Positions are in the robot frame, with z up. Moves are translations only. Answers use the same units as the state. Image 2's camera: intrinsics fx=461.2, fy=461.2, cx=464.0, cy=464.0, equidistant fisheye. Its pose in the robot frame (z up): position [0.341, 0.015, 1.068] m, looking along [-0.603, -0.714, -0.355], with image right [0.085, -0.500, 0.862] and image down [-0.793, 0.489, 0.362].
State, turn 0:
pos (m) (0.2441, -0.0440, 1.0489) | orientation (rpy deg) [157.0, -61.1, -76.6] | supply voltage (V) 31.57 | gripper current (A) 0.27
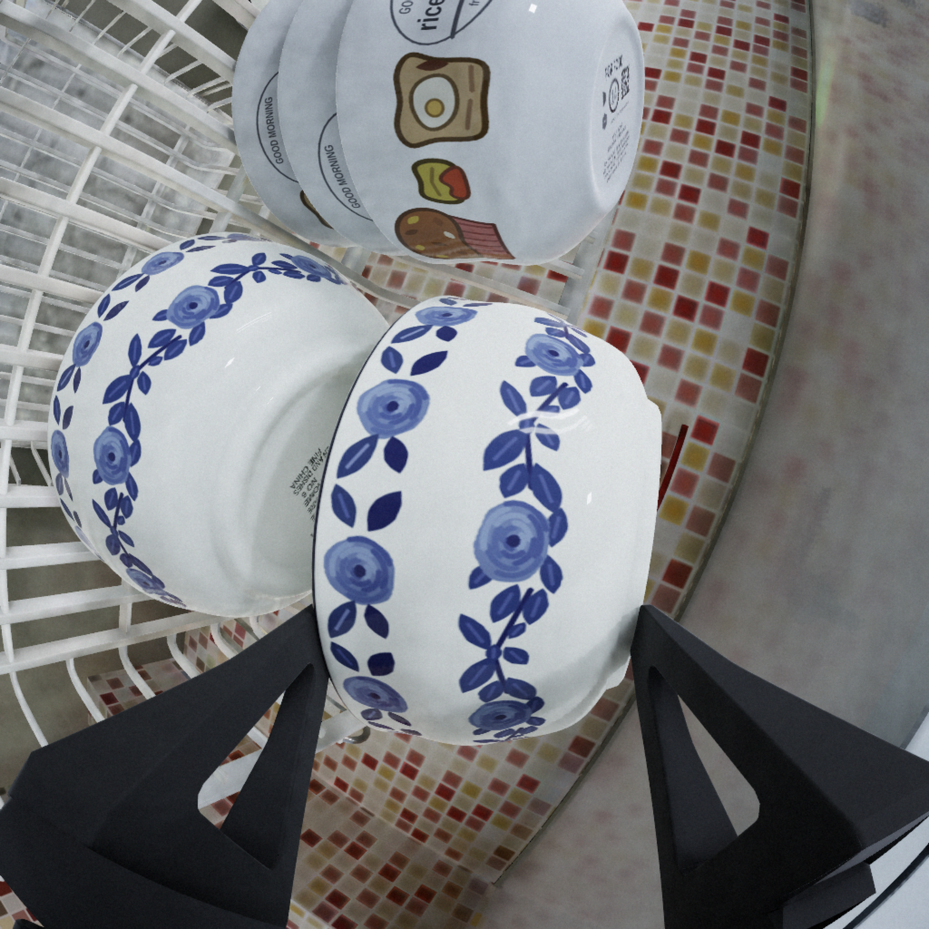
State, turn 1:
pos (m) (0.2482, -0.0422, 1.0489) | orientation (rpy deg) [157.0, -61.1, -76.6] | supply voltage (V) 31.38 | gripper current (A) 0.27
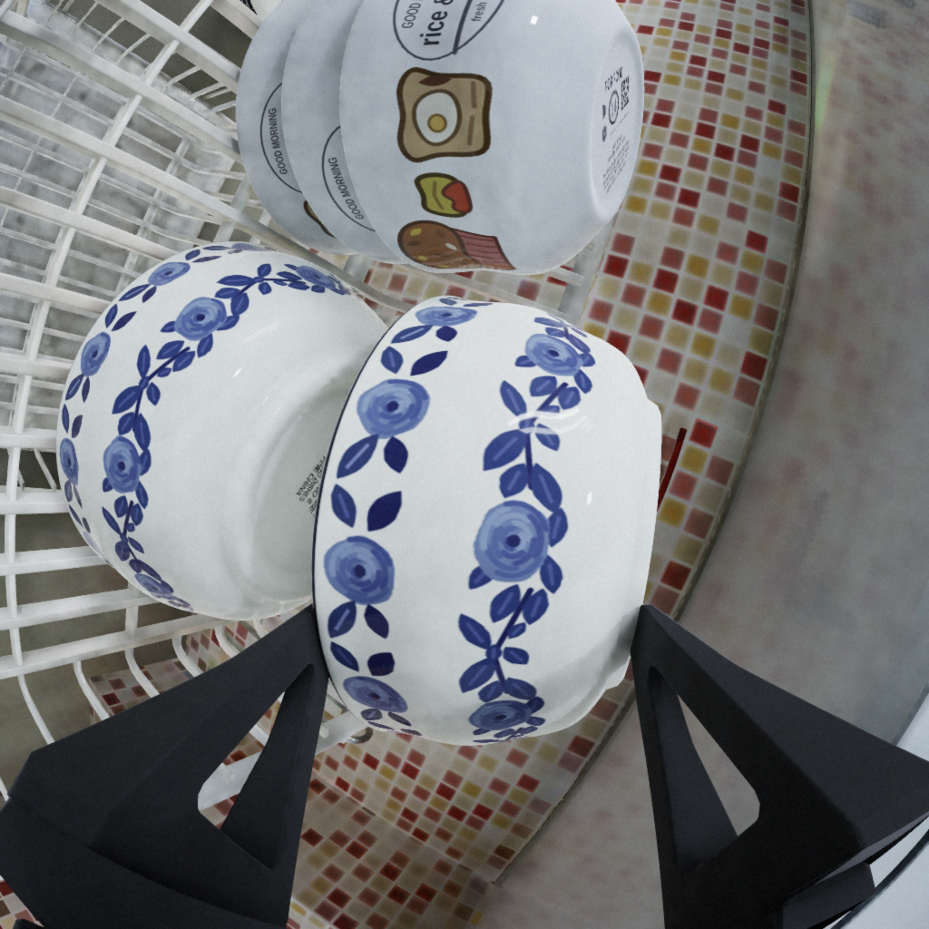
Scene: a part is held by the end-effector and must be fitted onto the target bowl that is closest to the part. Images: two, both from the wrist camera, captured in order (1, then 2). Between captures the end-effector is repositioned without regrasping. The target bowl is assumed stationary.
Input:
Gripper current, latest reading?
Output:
0.27 A

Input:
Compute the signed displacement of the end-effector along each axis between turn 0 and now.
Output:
(0.0041, 0.0018, 0.0000)
